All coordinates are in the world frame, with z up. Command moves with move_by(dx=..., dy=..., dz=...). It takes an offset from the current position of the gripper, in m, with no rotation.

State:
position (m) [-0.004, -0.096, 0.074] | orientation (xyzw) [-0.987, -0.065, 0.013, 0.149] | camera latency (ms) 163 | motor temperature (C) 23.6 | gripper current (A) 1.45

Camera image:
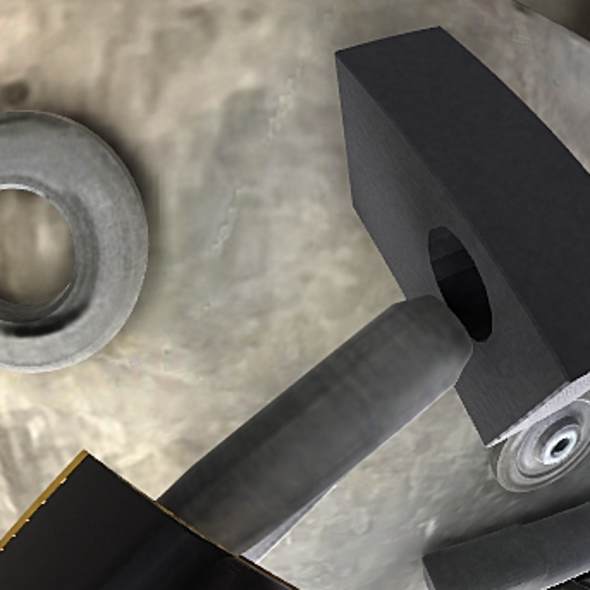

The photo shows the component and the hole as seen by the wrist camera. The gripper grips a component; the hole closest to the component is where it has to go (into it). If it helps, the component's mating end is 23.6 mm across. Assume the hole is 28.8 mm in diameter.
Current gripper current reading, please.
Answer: 1.45 A
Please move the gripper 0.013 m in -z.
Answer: move_by(dx=0.000, dy=0.000, dz=-0.013)
